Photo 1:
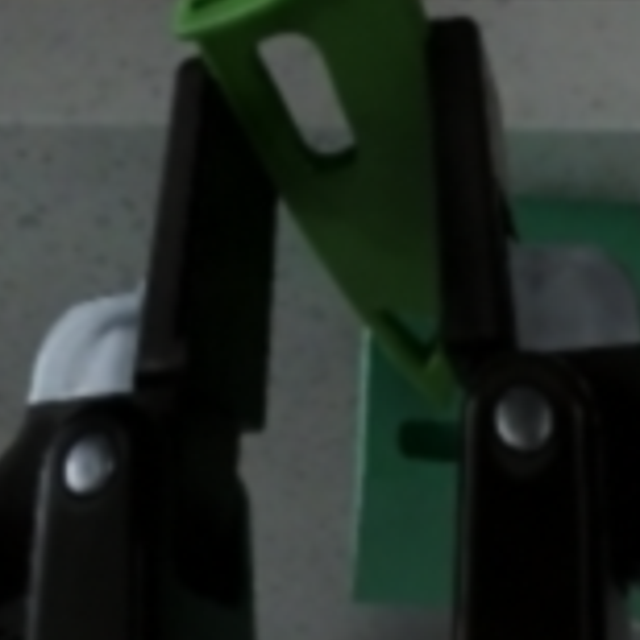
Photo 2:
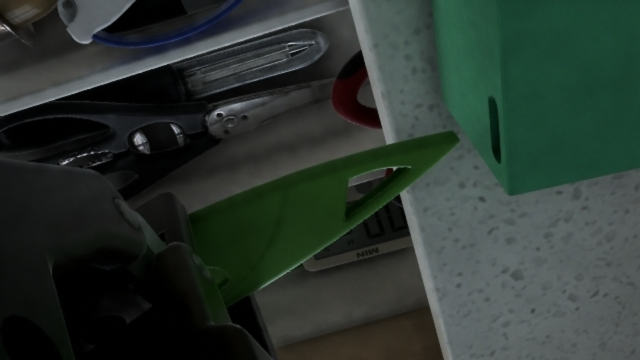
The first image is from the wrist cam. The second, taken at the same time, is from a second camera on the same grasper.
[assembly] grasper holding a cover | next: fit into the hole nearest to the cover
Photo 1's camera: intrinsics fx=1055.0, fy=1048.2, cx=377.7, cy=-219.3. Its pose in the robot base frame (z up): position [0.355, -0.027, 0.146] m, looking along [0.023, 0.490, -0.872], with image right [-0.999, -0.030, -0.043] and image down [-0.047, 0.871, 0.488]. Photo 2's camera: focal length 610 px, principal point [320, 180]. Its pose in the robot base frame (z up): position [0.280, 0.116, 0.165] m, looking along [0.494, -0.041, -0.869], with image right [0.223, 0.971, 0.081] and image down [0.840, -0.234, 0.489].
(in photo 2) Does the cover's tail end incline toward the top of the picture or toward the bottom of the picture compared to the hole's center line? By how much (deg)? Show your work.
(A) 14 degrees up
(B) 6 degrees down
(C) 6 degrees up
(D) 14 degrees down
Leading end at [456, 135]
50 mm back along its center line: [253, 235]
If it were straight, that would be at [233, 185]
The difference has a component of 53.5 px toward the bottom of the picture
At about 4.49 px/mm, that's 53.5 / 4.49 = 11.9 mm
Its tail end leans asin(11.9 / 50) = 14° that way, so its leading end points toward the top of the picture
Final answer: D
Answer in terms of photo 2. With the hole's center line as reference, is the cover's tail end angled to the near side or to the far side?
far side
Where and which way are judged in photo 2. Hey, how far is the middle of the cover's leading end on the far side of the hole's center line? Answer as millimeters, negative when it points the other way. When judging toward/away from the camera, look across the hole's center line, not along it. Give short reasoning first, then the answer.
Photo 2: leading end at [456, 135], hole at [494, 129]
Photo 1: leading end at [444, 398], hole at [445, 441]
Let g be the gap along the axis, d the offset away from photo 2's camera, and s the offset downward in photo 2
s ≈ -0.4 mm
In photo 2 it looks 8.0 mm out along the axis: 0.97 g + 0.26 d = 8.0
In photo 1 it looks -1.3 mm across the axis (right is positive): -0.61 d - 0.79 s = -1.3
Solving: g = 7.5 mm, d = 2.6 mm
Final answer: 2.6
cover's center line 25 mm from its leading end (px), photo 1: [418, 311]
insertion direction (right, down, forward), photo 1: [-0.05, 0.87, 0.49]
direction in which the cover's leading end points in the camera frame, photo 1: [0.19, 0.83, 0.53]
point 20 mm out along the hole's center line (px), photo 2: [402, 150]
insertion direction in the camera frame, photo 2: [0.98, -0.21, -0.03]
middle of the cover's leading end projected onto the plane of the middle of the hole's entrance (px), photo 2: [491, 128]
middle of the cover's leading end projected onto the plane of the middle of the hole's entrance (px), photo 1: [440, 425]
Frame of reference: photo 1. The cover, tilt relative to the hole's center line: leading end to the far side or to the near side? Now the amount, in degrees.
far side, 6 degrees
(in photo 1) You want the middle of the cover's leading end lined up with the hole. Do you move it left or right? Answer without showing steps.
right
